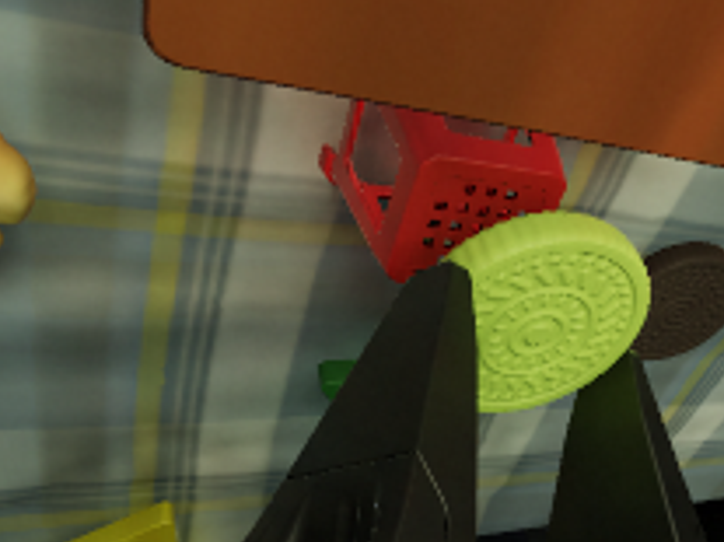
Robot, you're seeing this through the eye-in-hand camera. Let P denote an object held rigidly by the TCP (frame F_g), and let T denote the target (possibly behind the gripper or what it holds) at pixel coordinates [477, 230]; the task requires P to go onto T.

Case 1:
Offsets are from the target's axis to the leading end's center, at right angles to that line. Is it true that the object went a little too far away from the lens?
Yes
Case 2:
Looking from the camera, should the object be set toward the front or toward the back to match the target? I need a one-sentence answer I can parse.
It should be set toward the front.
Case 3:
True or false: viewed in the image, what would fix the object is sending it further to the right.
False
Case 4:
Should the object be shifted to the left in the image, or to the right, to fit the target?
It should be shifted to the left.
